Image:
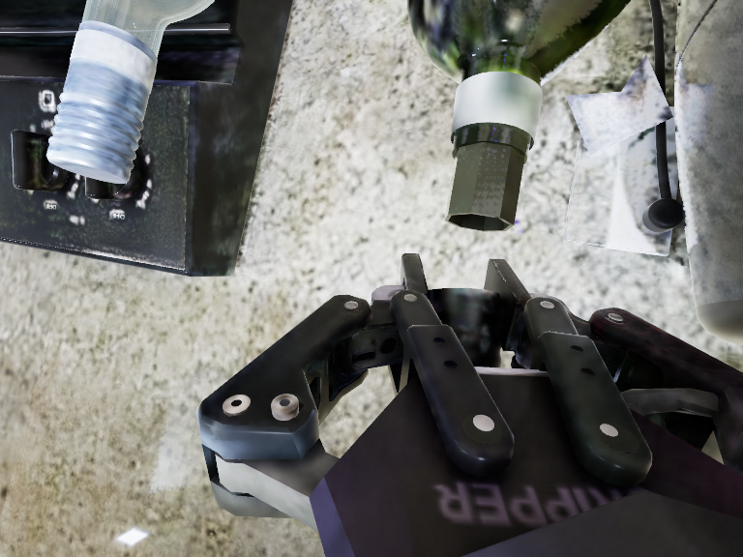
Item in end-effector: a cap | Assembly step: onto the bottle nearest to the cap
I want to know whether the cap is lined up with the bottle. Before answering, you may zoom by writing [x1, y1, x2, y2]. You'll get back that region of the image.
[380, 180, 560, 360]
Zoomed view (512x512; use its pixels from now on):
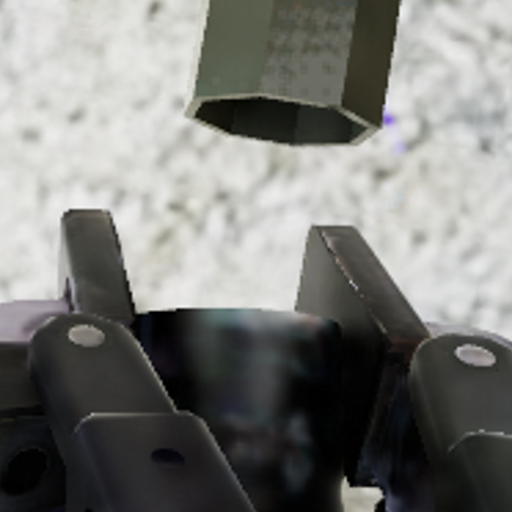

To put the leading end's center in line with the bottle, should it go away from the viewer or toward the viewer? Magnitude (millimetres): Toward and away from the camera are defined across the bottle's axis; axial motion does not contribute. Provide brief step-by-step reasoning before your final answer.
Leading end at (222, 328), bottle at (278, 122)
Gap along the axis ≈ 27.1 mm
Pushed straight on, it lands at (254, 135)
Its miss has a component of 15.4 px away from the viewer
Scale that way ≈ 1.88 px/mm
Offset = 15.4 / 1.88 = 8.2 mm
Final answer: Toward, 8.2 mm

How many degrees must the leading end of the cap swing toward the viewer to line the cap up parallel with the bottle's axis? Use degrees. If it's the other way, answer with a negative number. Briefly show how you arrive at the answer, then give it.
If it were straight, the cap would be seen about 85° from end-on
It's seen about 80° from end-on
Its rear end leans 85 - 80 = 5° toward the viewer, so its leading end points away from the viewer
Final answer: +5

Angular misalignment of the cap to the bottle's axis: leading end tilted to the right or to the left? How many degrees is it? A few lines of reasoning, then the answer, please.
Leading end at (222, 328)
10 mm back along its center line: (222, 401)
If it were straight, that would be at (210, 400)
The difference has a component of 12.3 px to the right
At about 7.6 px/mm, that's 12.3 / 7.6 = 1.6 mm
Its rear end leans asin(1.6 / 10) = 9° that way, so its leading end points to the left
Final answer: Left, 9 deg

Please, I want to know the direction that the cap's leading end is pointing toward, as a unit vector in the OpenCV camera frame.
[0.04, -0.98, 0.20]
